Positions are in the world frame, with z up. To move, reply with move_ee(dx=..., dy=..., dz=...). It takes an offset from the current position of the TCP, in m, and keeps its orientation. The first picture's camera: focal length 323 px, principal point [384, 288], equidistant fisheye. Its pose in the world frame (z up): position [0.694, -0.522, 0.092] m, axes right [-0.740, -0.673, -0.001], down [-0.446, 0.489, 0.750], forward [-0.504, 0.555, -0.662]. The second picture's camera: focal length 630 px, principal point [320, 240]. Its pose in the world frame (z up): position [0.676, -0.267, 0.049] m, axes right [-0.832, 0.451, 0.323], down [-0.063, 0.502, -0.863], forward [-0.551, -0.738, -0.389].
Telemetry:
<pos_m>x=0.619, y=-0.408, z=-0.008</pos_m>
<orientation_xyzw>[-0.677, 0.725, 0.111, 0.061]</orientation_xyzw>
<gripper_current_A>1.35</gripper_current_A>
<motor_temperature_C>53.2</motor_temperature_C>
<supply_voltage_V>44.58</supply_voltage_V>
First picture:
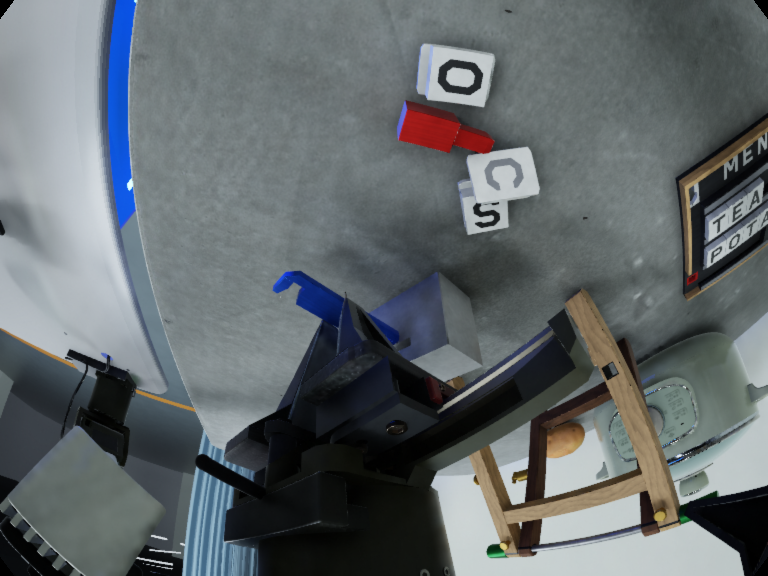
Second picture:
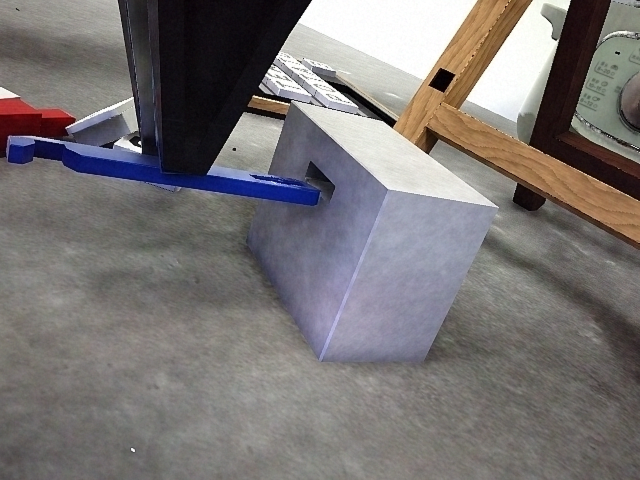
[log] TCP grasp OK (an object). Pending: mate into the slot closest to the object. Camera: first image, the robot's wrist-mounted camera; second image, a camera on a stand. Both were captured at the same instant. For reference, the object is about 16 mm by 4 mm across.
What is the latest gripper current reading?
1.35 A

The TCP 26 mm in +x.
move_ee(dx=0.026, dy=0.000, dz=0.000)

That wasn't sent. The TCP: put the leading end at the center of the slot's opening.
move_ee(dx=-0.003, dy=-0.003, dz=0.003)
